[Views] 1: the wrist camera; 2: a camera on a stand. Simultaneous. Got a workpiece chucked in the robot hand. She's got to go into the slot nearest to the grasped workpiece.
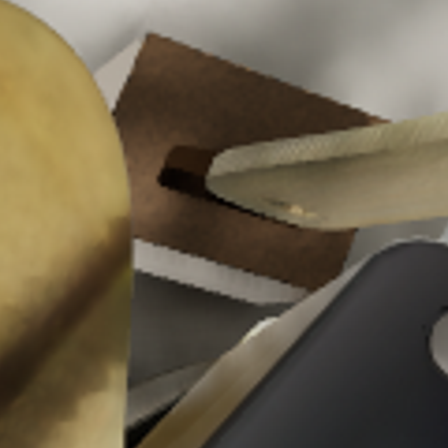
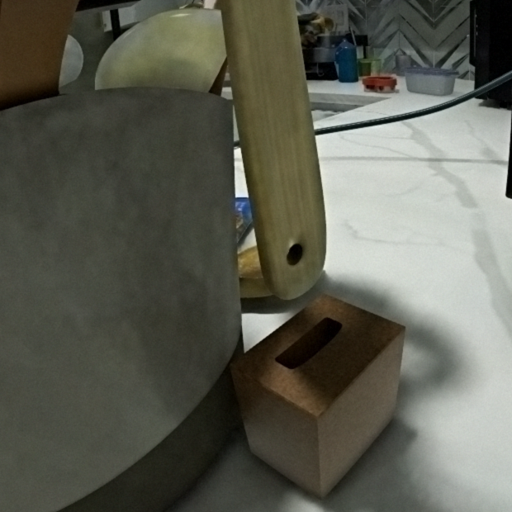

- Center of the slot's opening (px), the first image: (240, 184)
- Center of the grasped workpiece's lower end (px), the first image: (254, 196)
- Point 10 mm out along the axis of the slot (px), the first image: (253, 180)
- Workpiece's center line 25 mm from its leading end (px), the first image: (301, 186)
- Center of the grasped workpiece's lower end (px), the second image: (300, 290)
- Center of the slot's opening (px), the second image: (311, 342)
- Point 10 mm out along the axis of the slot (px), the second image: (310, 321)
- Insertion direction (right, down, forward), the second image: [0.06, 0.87, 0.50]
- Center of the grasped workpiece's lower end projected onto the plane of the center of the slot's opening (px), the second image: (303, 336)
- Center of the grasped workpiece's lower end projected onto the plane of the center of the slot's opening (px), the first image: (226, 204)
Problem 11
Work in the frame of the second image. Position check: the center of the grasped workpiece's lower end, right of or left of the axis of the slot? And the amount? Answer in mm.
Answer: 2.8 mm left
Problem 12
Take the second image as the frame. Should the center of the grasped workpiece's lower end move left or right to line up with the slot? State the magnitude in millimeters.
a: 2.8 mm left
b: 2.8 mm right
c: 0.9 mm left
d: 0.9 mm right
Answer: b
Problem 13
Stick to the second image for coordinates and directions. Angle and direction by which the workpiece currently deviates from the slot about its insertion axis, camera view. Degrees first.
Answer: 2.5° clockwise
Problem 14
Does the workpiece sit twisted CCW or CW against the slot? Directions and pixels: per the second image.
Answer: It sits twisted 2.5° CW.
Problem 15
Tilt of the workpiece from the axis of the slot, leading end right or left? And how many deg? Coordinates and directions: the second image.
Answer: 2.0° right
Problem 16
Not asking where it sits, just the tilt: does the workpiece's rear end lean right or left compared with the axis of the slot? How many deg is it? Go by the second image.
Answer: 2.0° left
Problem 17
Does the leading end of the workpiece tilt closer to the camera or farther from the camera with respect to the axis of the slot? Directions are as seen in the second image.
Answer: Farther
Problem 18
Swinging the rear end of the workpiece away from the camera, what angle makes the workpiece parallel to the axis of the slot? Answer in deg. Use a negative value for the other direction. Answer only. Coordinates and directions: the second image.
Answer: 3.1
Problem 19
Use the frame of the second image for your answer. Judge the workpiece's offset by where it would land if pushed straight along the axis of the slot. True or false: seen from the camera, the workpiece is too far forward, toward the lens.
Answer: False
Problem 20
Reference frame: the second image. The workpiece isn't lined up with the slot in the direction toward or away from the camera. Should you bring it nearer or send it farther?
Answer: Nearer
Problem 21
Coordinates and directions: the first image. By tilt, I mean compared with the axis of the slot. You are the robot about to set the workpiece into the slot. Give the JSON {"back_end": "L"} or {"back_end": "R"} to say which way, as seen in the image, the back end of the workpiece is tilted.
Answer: {"back_end": "R"}
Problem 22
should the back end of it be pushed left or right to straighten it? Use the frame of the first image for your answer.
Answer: left
